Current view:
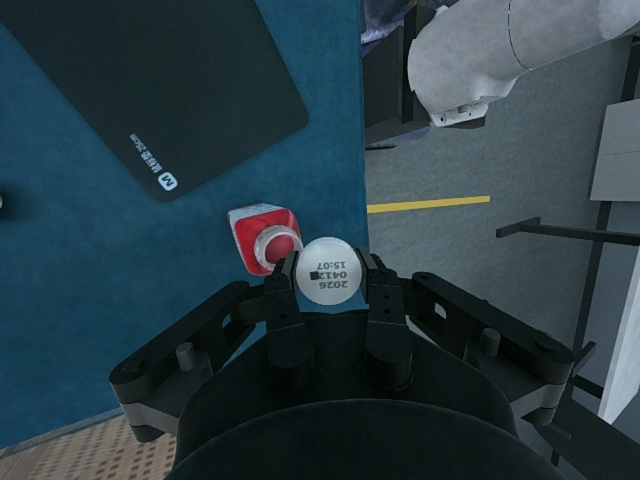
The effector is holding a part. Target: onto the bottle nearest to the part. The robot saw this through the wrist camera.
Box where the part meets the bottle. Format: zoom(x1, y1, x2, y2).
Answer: zoom(230, 180, 370, 320)
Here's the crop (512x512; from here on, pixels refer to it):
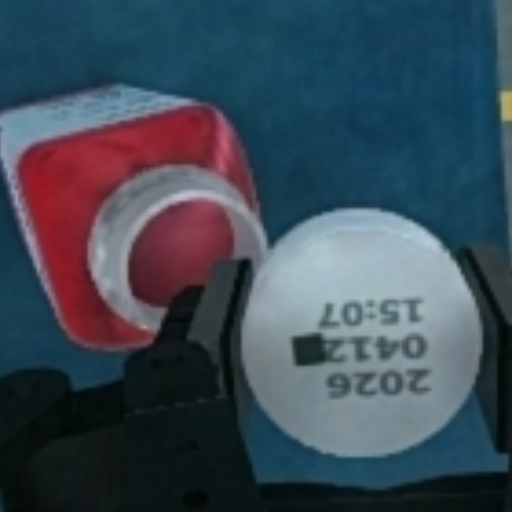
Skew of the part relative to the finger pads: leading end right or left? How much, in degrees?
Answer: 0°
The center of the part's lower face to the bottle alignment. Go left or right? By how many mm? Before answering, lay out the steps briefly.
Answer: Leading end at [358, 317], bottle at [196, 266]
Gap along the axis ≈ 42.0 mm
Pushed straight on, it lands at [275, 263]
Its miss has a component of 78.5 px right
Scale that way ≈ 4.33 px/mm
Offset = 78.5 / 4.33 = 18.1 mm
Answer: 18.1 mm left
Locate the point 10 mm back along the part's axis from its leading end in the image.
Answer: [360, 333]
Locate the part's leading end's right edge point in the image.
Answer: [469, 315]
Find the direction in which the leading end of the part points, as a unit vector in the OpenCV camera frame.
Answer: [0.00, -0.17, 0.99]
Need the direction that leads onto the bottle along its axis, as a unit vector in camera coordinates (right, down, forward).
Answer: [-0.42, -0.18, 0.89]
